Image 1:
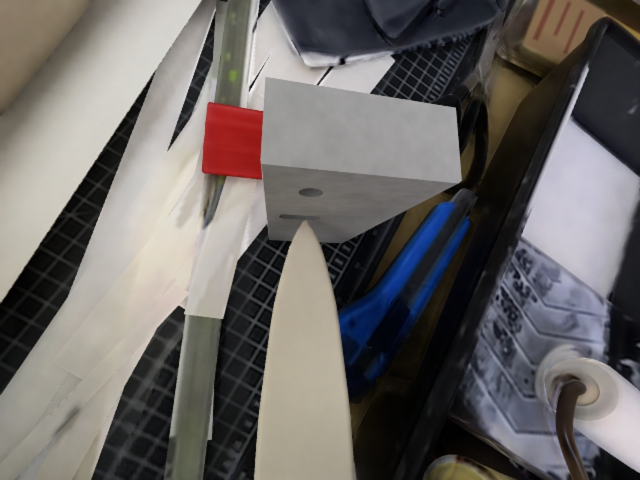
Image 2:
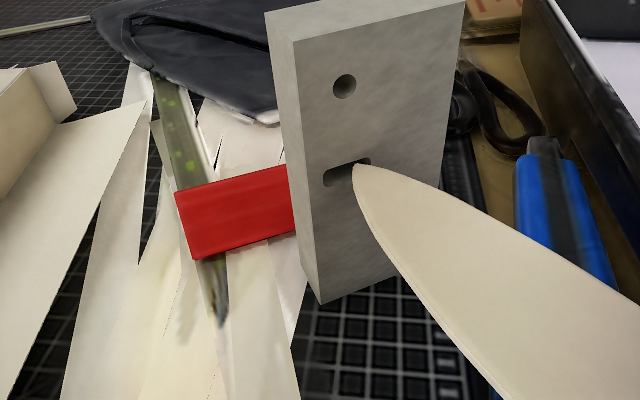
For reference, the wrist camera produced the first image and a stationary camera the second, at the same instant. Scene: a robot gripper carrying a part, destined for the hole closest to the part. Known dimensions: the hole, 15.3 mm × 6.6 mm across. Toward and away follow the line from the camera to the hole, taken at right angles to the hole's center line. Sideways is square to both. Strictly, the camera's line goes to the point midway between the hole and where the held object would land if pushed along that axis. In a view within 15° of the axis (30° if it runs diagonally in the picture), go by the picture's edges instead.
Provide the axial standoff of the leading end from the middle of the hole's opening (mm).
1.6
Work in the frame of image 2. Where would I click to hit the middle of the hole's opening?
(347, 172)
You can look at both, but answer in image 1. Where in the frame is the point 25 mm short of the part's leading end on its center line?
(305, 288)
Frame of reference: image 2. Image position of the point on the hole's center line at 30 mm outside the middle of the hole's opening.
(401, 241)
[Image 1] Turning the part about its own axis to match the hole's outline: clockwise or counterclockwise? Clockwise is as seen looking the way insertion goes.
Clockwise
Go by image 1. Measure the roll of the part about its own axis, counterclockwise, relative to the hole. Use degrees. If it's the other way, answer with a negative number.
+8
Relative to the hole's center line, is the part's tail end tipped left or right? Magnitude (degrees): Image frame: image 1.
1° right
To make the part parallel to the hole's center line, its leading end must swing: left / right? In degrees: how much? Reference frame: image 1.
1° right
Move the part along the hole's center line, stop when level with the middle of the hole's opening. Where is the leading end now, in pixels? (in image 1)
(305, 216)
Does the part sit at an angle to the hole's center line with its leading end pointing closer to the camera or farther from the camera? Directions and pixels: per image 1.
Farther
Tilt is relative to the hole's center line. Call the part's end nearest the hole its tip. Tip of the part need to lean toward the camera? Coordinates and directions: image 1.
Yes
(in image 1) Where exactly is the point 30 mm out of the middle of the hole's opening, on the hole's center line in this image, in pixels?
(297, 299)
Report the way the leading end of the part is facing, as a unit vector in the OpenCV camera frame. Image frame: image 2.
[-0.36, -0.42, 0.84]
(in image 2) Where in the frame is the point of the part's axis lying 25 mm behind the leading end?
(400, 206)
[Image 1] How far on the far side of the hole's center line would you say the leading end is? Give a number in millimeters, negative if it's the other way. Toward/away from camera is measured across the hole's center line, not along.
-1.6
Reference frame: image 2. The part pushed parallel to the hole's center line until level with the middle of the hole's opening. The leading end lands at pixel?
(353, 165)
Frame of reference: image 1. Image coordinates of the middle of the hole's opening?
(300, 217)
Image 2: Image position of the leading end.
(355, 168)
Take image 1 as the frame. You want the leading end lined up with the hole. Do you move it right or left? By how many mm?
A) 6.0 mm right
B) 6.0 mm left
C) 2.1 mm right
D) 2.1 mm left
D
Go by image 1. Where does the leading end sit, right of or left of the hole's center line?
Right
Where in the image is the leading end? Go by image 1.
(305, 220)
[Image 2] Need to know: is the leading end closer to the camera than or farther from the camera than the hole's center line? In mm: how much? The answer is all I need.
0.7 mm closer
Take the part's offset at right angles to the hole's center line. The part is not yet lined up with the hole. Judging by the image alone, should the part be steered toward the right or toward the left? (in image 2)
Toward the left
